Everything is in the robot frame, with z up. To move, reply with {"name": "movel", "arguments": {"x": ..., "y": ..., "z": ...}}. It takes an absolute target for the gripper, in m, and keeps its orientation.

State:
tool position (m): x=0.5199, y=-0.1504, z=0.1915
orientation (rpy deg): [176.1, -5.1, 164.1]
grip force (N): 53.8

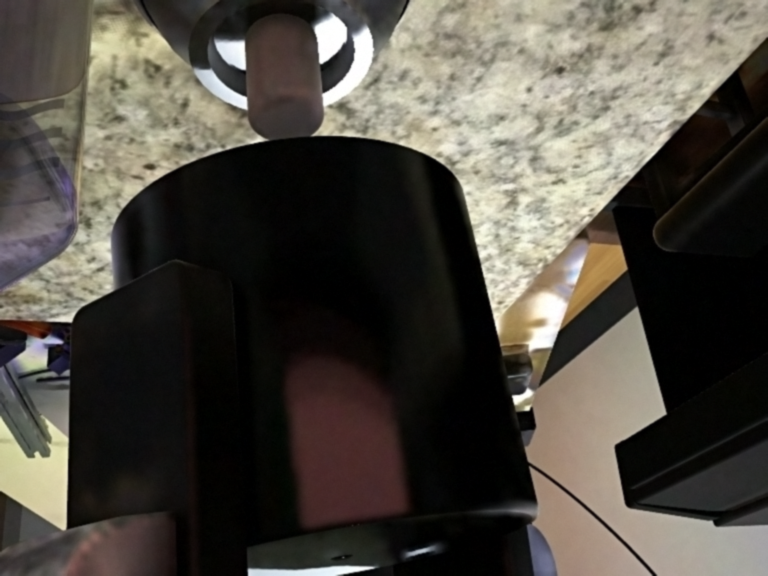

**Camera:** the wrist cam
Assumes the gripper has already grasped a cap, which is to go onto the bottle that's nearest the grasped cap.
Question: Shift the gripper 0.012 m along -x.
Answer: {"name": "movel", "arguments": {"x": 0.5079, "y": -0.1504, "z": 0.1915}}
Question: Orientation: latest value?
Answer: [176.1, -5.1, 164.1]
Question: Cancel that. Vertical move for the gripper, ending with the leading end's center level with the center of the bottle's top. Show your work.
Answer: Now at x=0.5199, y=-0.1504, z=0.1915
Move by x=0.0000, y=0.0000, z=-0.0193
x: 0.5199 + 0.0000 = 0.5199
y: -0.1504 + 0.0000 = -0.1504
z: 0.1915 - 0.0193 = 0.1722
Answer: {"name": "movel", "arguments": {"x": 0.5199, "y": -0.1504, "z": 0.1722}}
